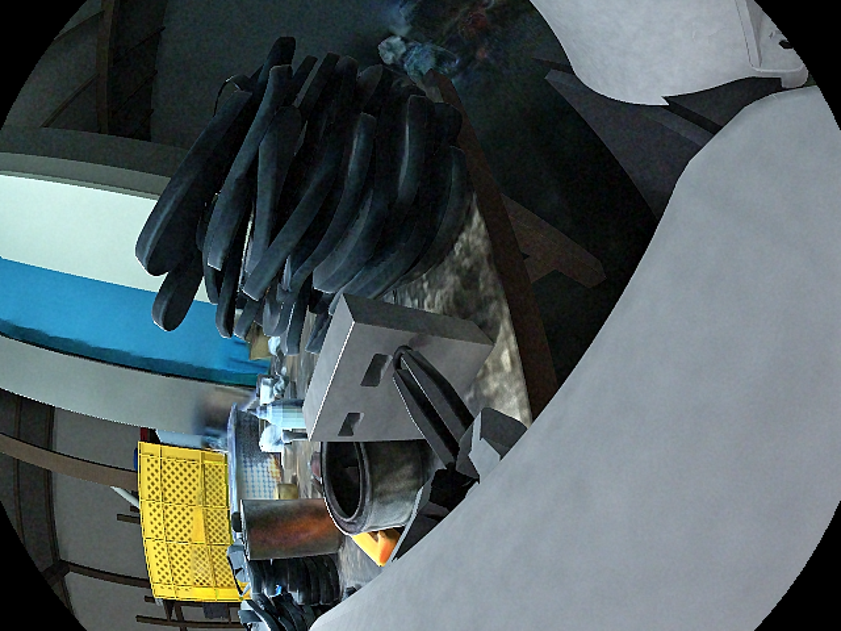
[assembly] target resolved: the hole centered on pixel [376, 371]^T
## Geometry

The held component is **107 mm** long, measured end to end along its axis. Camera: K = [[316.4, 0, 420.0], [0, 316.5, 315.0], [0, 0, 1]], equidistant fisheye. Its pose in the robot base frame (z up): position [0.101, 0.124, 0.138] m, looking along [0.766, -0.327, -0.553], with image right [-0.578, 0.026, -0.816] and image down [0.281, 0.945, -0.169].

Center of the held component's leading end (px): (396, 350)
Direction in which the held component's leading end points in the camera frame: [-0.46, -0.53, 0.72]
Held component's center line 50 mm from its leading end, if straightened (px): (443, 432)
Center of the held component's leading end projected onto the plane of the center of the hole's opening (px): (395, 348)
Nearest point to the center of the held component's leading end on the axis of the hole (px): (377, 373)

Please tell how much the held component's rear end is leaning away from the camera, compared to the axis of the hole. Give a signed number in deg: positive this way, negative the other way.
+2

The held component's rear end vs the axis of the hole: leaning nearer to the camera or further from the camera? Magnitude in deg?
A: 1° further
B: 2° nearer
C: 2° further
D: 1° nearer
C

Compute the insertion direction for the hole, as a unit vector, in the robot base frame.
[0.65, -0.76, 0.00]

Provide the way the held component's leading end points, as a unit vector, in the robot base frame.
[0.66, -0.75, 0.07]

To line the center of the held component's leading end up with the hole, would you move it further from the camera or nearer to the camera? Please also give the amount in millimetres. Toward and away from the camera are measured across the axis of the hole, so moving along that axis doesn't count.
Further, 7.8 mm
